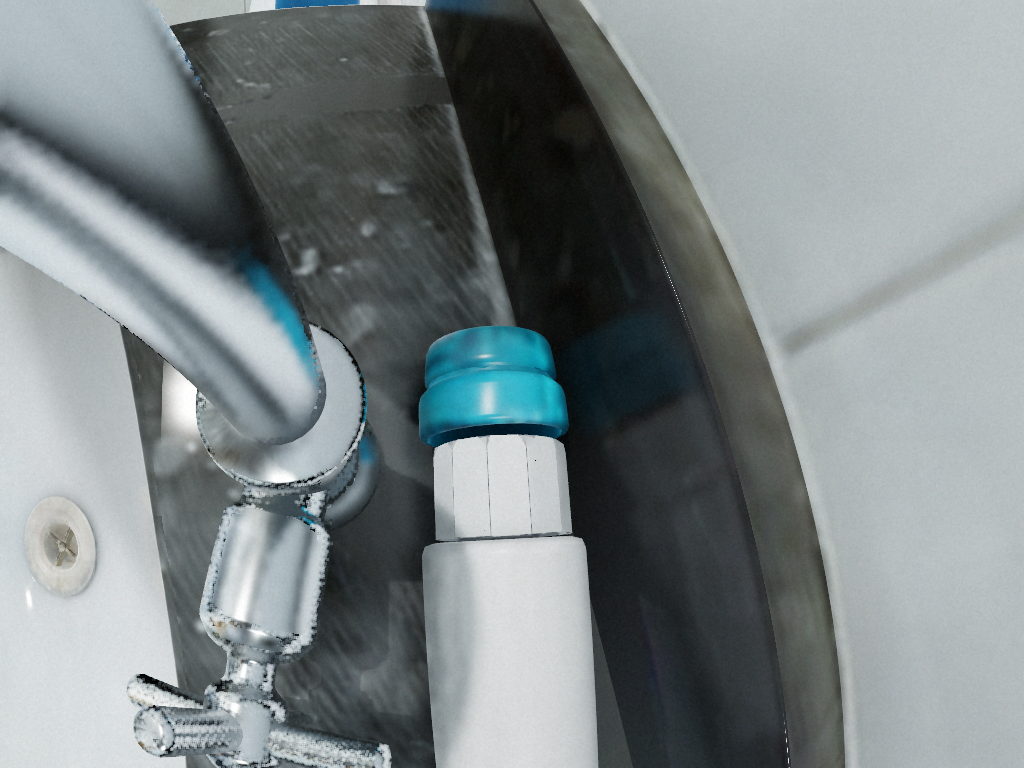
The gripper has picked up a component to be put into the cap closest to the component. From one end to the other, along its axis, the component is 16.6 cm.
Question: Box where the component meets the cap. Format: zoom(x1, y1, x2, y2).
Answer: zoom(220, 208, 780, 768)
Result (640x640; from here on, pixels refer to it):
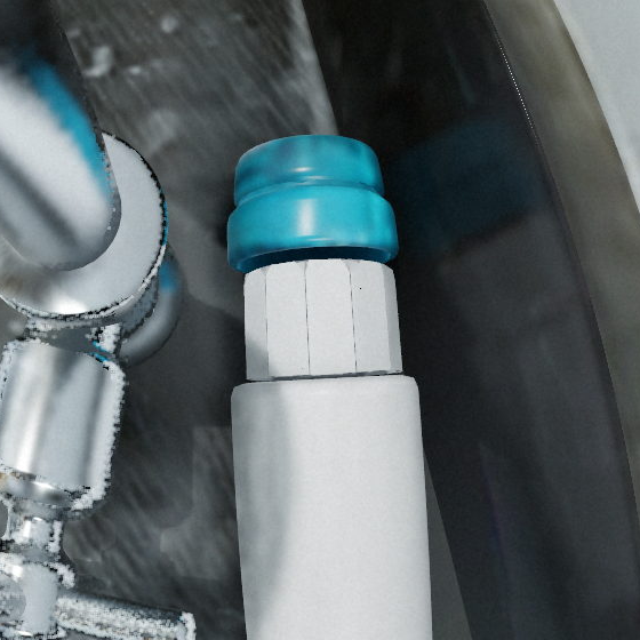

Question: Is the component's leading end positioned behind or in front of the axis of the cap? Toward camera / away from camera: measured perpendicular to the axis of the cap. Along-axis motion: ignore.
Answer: in front

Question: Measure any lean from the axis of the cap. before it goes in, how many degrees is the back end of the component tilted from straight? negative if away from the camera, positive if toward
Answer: +3°

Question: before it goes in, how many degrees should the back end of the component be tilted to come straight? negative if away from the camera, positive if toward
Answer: -3°

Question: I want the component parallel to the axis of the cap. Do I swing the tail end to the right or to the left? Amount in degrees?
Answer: 1 degree right

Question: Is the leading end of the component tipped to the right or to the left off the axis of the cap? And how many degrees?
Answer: 1 degree right

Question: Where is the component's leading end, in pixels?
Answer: [318, 277]

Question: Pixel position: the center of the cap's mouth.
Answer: [313, 263]

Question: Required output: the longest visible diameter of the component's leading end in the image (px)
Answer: 149

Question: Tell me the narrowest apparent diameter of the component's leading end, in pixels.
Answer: 32

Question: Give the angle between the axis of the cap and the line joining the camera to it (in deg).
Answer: 79

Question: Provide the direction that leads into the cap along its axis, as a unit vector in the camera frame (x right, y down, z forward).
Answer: [-0.08, -0.95, 0.30]

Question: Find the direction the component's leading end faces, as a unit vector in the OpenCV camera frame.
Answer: [-0.06, -0.94, 0.35]

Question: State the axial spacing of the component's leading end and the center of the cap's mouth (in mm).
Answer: 3.7

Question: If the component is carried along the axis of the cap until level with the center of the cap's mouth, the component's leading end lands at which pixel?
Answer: [317, 260]

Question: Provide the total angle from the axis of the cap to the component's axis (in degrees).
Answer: 3
